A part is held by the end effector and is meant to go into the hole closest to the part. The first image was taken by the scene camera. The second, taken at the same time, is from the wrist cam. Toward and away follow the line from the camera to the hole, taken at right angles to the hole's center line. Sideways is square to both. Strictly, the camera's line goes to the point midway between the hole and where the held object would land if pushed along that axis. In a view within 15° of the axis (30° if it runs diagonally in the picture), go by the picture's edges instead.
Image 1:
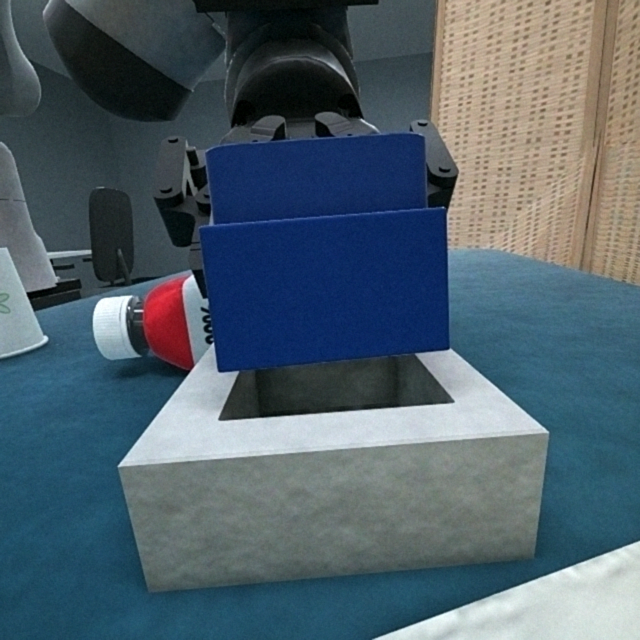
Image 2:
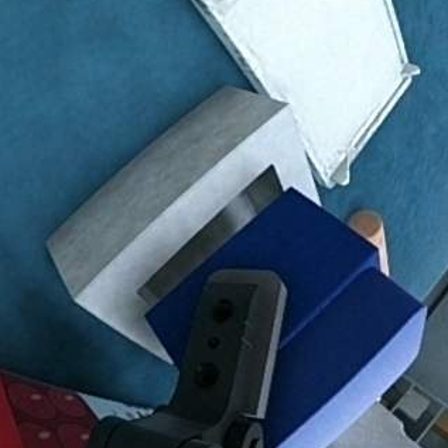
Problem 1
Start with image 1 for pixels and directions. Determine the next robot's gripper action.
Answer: Tilt the part's back end 5° to the near side, pivoting on its leading end. Shift the part 0.5 mm right and 2.8 mm to the near side. Then push it straight in.
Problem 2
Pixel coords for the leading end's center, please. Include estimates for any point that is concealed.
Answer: [326, 336]
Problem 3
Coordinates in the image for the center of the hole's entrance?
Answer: [329, 365]
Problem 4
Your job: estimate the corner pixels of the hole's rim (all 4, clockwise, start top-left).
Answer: [251, 343], [396, 332], [456, 403], [216, 421]
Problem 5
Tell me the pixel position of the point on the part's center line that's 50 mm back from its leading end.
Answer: [314, 190]
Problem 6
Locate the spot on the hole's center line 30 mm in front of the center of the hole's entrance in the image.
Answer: [324, 282]
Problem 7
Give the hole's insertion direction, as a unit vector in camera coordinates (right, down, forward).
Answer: [0.06, 0.96, 0.26]
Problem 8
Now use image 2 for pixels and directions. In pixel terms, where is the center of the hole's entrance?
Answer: [240, 272]
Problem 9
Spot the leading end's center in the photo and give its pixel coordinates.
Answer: [251, 292]
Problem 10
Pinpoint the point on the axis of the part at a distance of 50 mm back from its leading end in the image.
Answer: [343, 385]
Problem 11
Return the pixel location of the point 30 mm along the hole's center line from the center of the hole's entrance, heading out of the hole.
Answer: [293, 315]
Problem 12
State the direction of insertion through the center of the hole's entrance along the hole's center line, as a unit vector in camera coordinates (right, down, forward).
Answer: [-0.67, -0.45, 0.59]
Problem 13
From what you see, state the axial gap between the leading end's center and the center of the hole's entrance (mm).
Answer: 10.1 mm
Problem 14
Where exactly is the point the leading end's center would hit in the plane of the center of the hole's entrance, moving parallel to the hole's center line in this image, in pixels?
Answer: [235, 278]
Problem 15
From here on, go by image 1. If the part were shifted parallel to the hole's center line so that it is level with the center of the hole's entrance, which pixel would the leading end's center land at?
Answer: [327, 363]
